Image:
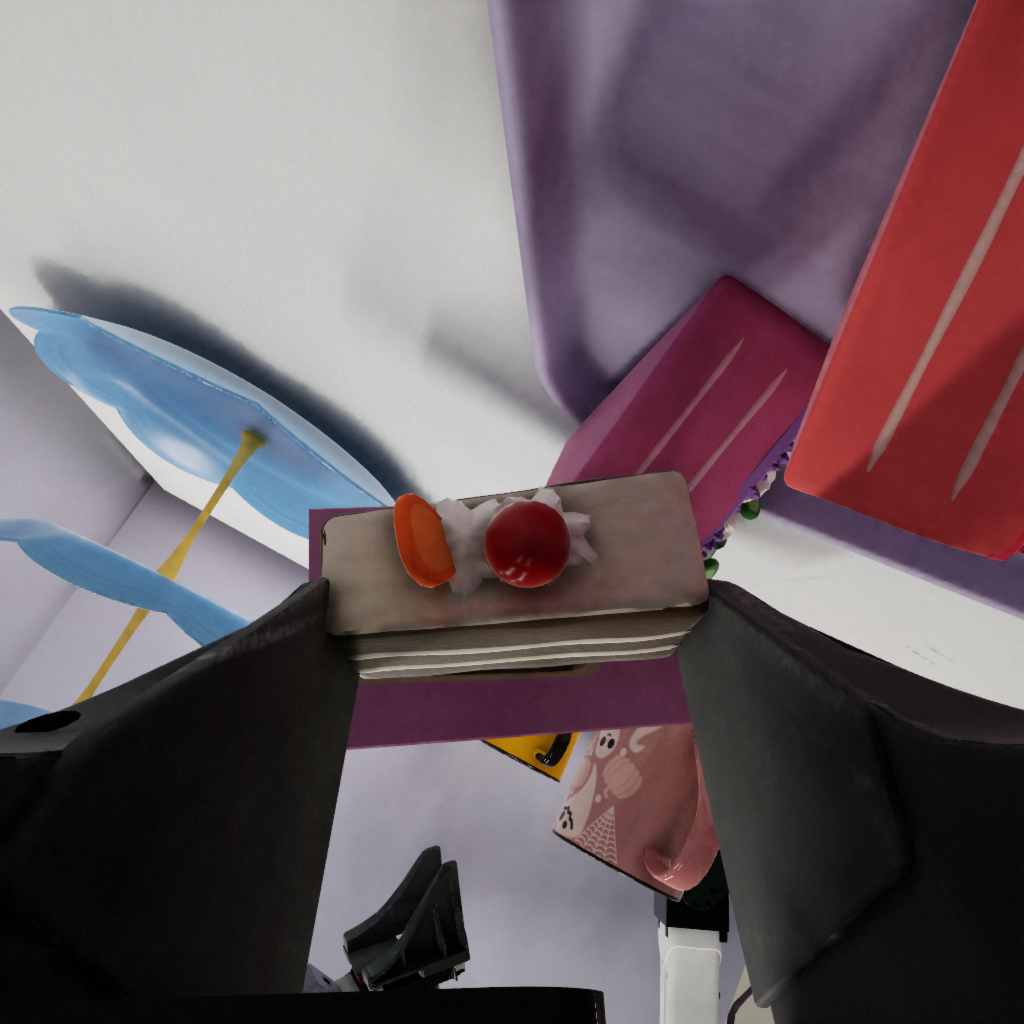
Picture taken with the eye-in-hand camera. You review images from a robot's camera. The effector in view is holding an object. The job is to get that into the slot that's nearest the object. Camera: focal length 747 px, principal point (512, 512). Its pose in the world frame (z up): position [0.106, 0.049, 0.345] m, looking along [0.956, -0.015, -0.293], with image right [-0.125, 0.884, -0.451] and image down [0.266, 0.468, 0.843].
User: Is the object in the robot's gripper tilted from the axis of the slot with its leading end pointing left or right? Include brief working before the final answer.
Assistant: Leading end at (510, 610)
50 mm back along its center line: (511, 519)
If it were straight, that would be at (551, 563)
The difference has a component of 38.9 px left
At about 6.61 px/mm, that's 38.9 / 6.61 = 5.9 mm
Its rear end leans asin(5.9 / 50) = 7° that way, so its leading end points right
Final answer: right
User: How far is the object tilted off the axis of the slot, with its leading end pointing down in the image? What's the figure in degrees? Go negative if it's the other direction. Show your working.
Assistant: Leading end at (510, 610)
50 mm back along its center line: (511, 519)
If it were straight, that would be at (551, 563)
The difference has a component of 44.6 px up in the image
At about 6.5 px/mm, that's 44.6 / 6.5 = 6.9 mm
Its rear end leans asin(6.9 / 50) = 8° that way, so its leading end points down in the image
Final answer: 8
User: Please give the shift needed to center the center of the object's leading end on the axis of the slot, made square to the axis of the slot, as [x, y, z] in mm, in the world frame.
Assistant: [0.0, -3.7, -3.1]
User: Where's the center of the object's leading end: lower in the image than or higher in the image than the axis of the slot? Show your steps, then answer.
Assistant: Leading end at (510, 610), slot at (475, 628)
Gap along the axis ≈ 70.4 mm
Pushed straight in, it lands at (481, 643)
Its miss has a component of 14.8 px down in the image
Scale that way ≈ 3.32 px/mm
Offset = 14.8 / 3.32 = 4.5 mm
Final answer: lower
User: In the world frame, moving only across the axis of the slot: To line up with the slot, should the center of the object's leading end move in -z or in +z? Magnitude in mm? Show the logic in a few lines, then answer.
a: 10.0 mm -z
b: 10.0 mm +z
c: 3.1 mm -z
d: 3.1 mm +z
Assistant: Move right ≈ -1.9 mm, along [0.00, 0.89, -0.45]
Move down in the image ≈ -4.4 mm, along [0.00, 0.45, 0.89]
z: -1.9 × -0.45 + -4.4 × 0.89 = -3.1 mm
Final answer: c
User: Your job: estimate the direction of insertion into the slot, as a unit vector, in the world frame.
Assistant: [1.00, 0.00, 0.00]
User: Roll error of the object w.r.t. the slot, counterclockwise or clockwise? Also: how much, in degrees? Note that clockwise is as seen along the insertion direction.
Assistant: counterclockwise, 1°
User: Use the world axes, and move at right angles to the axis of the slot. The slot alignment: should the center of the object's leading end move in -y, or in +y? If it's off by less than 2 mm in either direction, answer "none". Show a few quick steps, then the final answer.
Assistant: Move right ≈ -1.9 mm, along [0.00, 0.89, -0.45]
Move down in the image ≈ -4.4 mm, along [0.00, 0.45, 0.89]
y: -1.9 × 0.89 + -4.4 × 0.45 = -3.7 mm
Final answer: -y
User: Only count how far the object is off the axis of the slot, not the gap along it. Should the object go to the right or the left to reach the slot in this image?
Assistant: The left
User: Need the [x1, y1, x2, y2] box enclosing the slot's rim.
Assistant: [361, 575, 588, 683]
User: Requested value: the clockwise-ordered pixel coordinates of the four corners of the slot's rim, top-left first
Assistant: (361, 585), (579, 575), (588, 669), (363, 683)
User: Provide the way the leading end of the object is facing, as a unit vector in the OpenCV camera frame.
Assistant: [-0.01, 0.40, 0.92]
